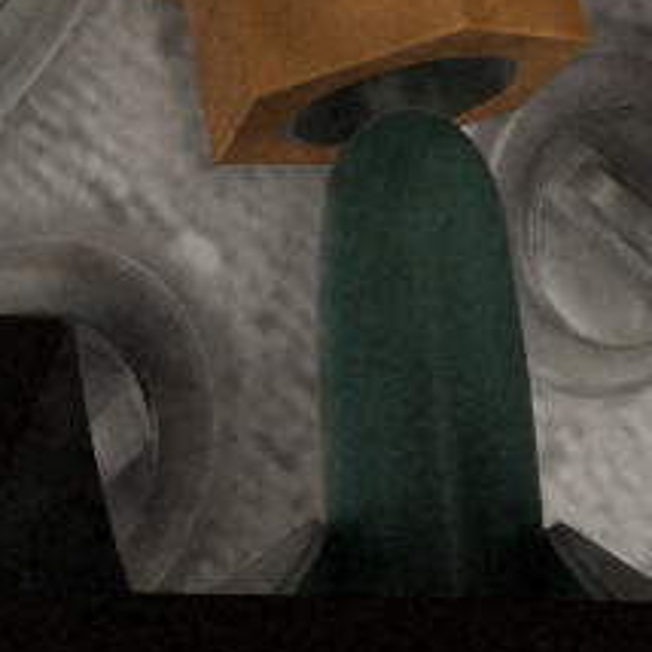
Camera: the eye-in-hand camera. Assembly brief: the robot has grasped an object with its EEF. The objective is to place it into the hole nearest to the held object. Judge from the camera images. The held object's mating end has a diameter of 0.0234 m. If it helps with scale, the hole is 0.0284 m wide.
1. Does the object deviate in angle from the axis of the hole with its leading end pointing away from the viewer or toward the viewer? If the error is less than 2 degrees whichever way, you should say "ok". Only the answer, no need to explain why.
Away
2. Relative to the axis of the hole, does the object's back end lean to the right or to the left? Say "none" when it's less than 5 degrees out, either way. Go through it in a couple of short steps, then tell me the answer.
Leading end at (403, 111)
30 mm back along its center line: (424, 375)
If it were straight, that would be at (468, 370)
The difference has a component of 43.9 px to the left
At about 8.83 px/mm, that's 43.9 / 8.83 = 5.0 mm
Its back end leans asin(5.0 / 30) = 10° that way, so its leading end points to the right
=> Left
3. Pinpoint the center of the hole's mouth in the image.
(401, 103)
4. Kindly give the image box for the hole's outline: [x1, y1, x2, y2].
[292, 60, 506, 144]
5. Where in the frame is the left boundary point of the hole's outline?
(292, 134)
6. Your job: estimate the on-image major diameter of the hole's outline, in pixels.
223
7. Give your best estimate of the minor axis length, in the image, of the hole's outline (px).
59
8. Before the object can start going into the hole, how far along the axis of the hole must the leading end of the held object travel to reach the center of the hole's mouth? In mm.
0.9 mm
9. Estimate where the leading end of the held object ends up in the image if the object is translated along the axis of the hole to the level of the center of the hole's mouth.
(401, 104)
